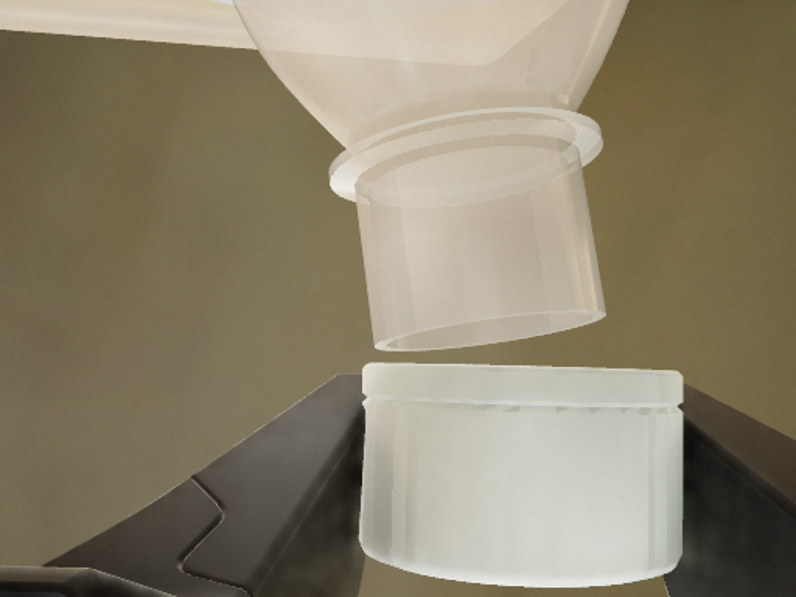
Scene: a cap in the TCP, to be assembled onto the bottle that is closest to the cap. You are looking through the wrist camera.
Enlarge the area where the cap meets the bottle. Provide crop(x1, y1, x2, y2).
crop(336, 137, 796, 597)
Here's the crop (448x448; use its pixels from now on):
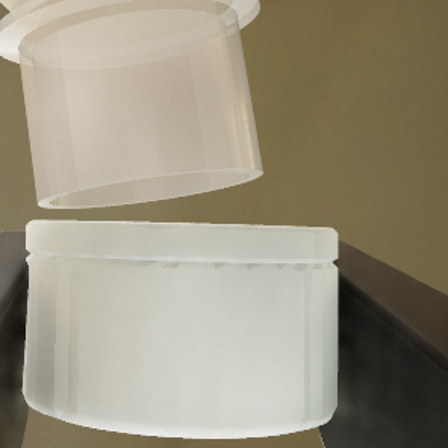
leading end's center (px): (178, 224)
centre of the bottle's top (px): (149, 190)
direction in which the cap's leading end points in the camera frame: [0.03, -1.00, 0.08]
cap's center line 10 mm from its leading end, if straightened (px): (192, 319)
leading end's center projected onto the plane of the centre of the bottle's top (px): (173, 184)

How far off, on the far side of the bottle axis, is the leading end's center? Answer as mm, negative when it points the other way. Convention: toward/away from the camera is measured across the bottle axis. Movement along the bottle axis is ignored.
-2.6

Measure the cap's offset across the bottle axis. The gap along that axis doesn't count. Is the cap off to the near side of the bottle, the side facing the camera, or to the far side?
near

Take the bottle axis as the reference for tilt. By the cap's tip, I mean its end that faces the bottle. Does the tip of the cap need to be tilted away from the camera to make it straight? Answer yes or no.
yes

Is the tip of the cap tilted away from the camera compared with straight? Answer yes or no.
no

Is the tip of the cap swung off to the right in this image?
Yes.

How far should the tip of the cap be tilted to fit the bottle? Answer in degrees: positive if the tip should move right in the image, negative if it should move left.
-9.2°
